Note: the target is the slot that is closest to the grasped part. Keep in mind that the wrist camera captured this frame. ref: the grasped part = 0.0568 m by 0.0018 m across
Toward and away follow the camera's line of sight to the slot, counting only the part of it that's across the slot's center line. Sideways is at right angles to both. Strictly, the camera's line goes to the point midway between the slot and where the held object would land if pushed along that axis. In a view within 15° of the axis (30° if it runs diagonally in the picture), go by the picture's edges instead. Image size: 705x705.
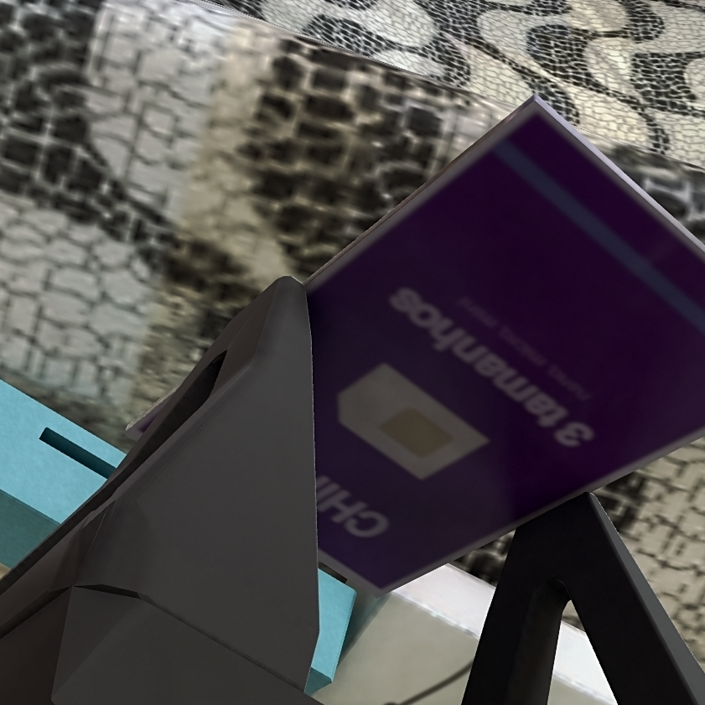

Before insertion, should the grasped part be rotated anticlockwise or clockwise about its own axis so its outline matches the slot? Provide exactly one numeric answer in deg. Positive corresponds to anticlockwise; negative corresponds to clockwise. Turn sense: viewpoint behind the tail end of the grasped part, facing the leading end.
-3

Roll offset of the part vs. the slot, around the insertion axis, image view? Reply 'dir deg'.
ccw 3

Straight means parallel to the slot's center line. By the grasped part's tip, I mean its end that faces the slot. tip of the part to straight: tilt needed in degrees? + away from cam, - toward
+7°

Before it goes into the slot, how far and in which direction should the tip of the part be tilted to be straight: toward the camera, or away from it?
7° away from the camera
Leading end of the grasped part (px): [257, 515]
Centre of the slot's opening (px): [171, 508]
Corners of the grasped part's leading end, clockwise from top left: [127, 424], [378, 589], [376, 598], [123, 432]
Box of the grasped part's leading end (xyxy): [123, 424, 378, 598]
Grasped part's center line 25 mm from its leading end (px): [349, 457]
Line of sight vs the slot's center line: 34°
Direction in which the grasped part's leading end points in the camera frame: [-0.61, 0.49, 0.62]
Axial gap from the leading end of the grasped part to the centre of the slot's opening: 25.6 mm
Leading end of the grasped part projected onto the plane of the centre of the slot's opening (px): [194, 566]
